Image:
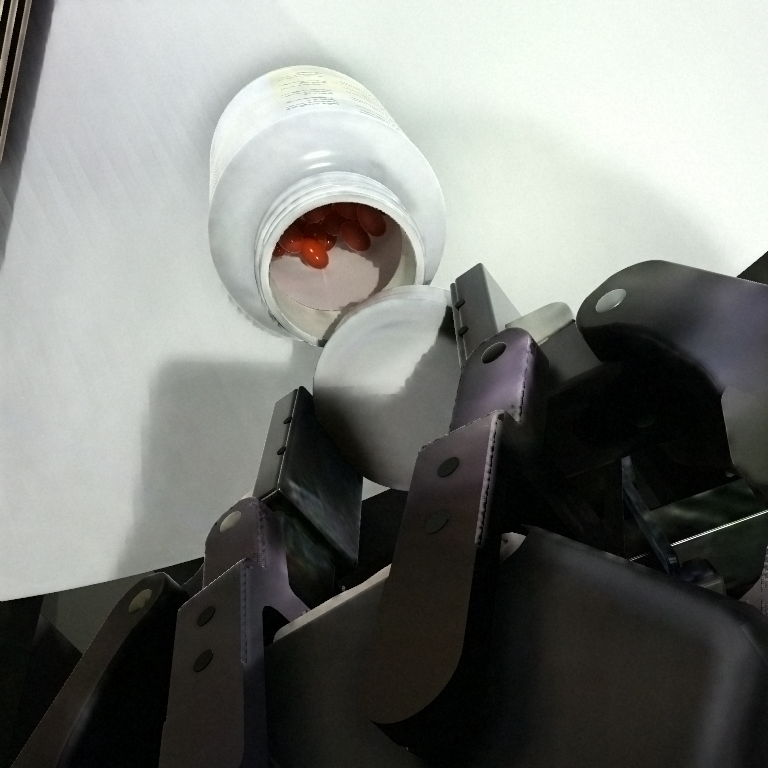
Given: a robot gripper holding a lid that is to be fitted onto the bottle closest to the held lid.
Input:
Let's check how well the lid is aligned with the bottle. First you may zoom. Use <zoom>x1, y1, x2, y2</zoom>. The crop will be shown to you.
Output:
<zoom>50, 60, 520, 530</zoom>
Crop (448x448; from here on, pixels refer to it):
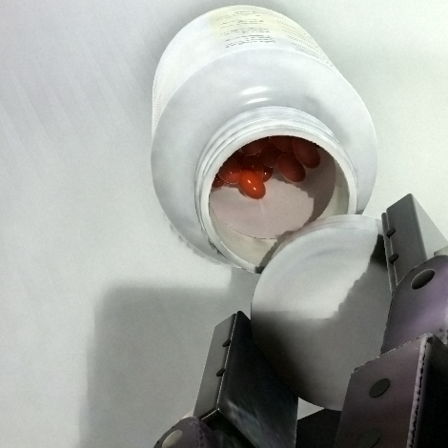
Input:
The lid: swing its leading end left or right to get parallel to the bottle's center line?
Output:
left
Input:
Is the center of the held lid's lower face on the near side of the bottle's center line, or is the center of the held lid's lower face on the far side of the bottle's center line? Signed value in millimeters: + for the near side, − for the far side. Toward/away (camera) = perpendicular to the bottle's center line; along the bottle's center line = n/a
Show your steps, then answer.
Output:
Leading end at [351, 306], bottle at [279, 204]
Gap along the axis ≈ 18.1 mm
Pushed straight on, it lands at [336, 269]
Its miss has a component of 80.7 px to the far side
Scale that way ≈ 4.02 px/mm
Offset = 80.7 / 4.02 = 20.1 mm
=> -20.1
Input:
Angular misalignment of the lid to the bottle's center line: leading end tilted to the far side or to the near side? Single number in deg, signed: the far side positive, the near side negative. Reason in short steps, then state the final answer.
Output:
Leading end at [351, 306]
10 mm back along its center line: [345, 321]
If it were straight, that would be at [361, 328]
The difference has a component of 10.9 px to the near side
At about 4.2 px/mm, that's 10.9 / 4.2 = 2.6 mm
Its back end leans asin(2.6 / 10) = 15° that way, so its leading end points to the far side
=> 15
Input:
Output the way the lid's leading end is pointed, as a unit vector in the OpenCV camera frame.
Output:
[0.15, -0.31, 0.94]
